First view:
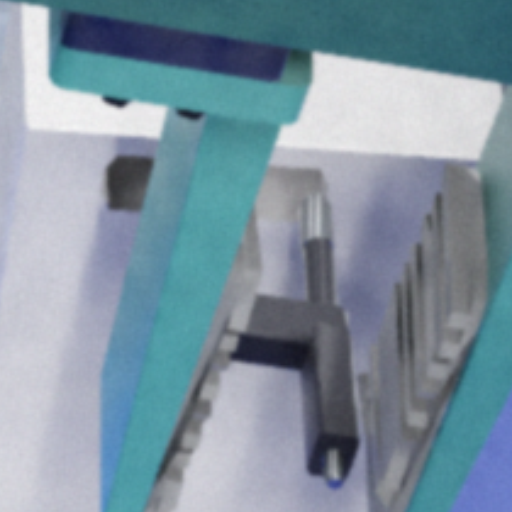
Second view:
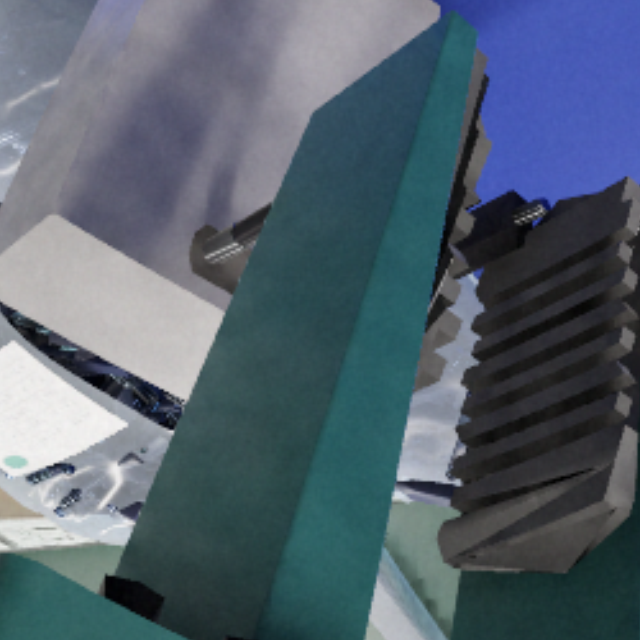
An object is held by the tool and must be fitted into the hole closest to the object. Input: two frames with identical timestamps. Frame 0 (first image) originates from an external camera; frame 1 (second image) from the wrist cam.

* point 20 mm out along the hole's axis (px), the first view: [222, 300]
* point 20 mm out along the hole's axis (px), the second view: [345, 243]
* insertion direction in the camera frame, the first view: [-0.08, -0.69, 0.72]
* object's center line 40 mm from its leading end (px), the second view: [440, 191]

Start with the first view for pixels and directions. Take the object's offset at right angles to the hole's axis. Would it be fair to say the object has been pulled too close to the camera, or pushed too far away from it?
pulled

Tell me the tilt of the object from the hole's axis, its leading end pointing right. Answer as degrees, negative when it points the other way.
0
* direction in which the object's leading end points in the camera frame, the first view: [-0.07, -0.69, 0.72]

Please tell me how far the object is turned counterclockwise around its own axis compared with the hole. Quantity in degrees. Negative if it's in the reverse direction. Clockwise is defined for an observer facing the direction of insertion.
-6

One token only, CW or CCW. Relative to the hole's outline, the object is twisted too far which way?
CW

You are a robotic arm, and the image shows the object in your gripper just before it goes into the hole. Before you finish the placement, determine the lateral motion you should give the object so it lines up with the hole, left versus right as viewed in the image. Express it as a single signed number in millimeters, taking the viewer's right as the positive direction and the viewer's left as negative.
-3 mm
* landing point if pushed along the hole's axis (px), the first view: [238, 172]
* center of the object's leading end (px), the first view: [239, 187]
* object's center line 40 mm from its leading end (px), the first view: [253, 416]
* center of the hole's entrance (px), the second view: [265, 285]
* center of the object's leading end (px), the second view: [258, 288]
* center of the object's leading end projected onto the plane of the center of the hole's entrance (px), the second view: [247, 294]
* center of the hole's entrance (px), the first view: [214, 189]

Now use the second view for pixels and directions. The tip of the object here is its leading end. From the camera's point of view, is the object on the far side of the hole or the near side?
The near side
